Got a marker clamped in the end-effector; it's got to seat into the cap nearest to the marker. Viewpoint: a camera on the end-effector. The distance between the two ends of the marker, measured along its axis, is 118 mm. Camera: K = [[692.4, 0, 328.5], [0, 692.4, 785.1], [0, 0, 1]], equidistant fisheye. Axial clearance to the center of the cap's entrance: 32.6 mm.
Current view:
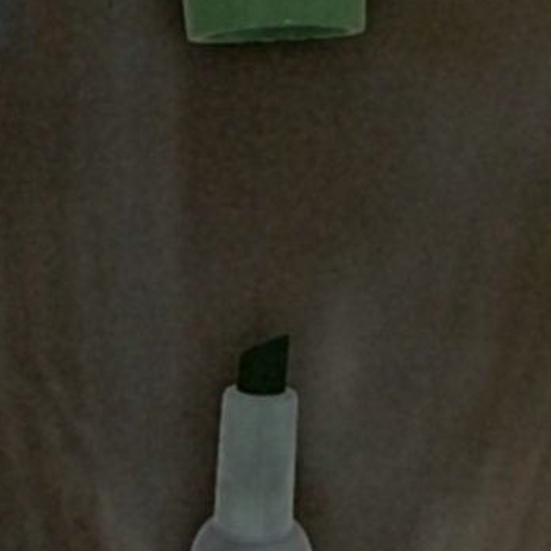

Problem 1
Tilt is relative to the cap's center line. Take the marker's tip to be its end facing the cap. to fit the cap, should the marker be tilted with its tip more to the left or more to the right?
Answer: left

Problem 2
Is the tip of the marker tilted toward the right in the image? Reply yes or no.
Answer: yes

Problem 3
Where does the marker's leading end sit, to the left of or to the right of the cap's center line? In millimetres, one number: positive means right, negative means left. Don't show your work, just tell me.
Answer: -1.8

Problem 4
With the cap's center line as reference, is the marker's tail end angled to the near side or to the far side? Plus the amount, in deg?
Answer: 8° to the near side

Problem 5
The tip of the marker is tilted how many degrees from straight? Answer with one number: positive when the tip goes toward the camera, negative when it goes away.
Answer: -8°
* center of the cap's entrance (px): (276, 33)
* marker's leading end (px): (273, 333)
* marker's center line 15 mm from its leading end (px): (264, 459)
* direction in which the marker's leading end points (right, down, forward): [0.10, -0.67, -0.74]
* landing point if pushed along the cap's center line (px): (255, 32)
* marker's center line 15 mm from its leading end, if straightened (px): (281, 452)
